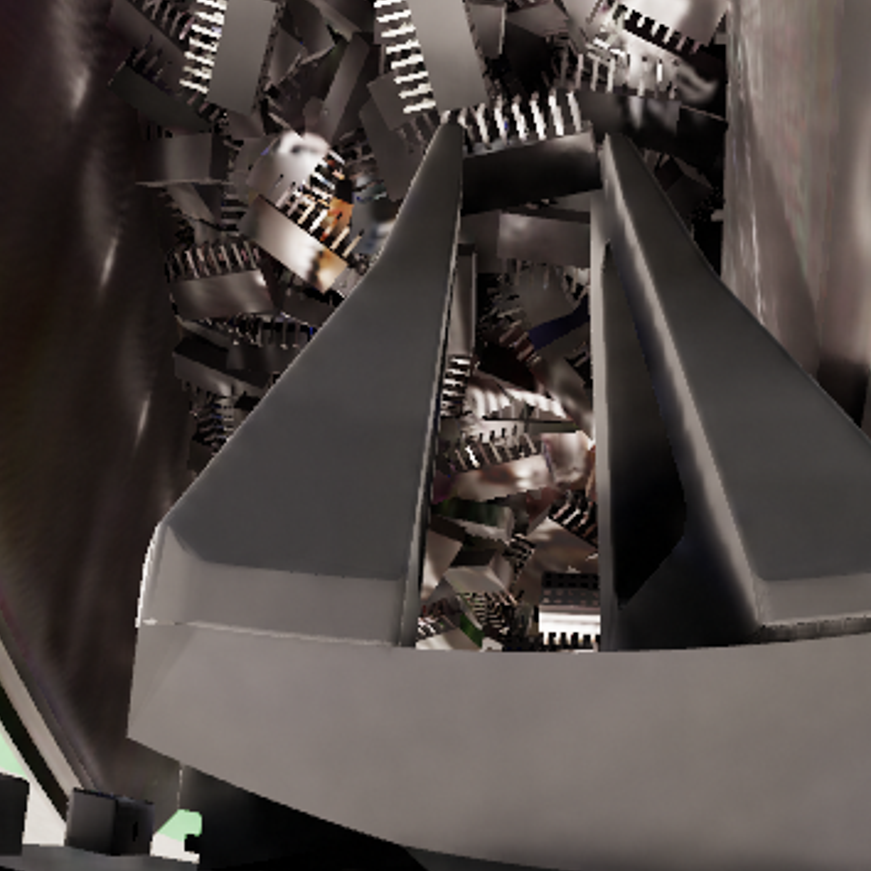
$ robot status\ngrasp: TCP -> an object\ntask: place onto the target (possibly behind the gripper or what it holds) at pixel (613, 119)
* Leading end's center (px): [520, 144]
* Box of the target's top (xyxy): [546, 86, 681, 152]
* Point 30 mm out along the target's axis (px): [613, 191]
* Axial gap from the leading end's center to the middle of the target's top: 19.3 mm
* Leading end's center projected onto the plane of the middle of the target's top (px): [531, 103]
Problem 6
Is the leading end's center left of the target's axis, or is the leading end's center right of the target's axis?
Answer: Left
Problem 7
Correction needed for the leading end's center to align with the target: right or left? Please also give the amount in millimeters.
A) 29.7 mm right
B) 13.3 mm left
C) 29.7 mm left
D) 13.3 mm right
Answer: D
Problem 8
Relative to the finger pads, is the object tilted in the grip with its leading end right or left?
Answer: Right
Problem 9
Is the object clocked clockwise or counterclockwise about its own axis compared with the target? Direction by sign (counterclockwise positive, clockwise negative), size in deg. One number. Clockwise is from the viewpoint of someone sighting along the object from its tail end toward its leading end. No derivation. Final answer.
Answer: 20
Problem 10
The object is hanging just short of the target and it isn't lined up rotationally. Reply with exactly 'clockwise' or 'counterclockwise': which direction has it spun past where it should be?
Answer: counterclockwise
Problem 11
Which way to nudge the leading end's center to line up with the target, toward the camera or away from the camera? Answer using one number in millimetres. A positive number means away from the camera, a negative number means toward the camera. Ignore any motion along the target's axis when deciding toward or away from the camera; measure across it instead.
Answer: 0.9
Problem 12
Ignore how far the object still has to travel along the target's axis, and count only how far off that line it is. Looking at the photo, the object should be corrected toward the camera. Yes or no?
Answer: No
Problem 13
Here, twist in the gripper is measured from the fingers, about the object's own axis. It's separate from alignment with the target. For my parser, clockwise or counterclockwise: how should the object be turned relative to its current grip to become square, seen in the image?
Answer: clockwise
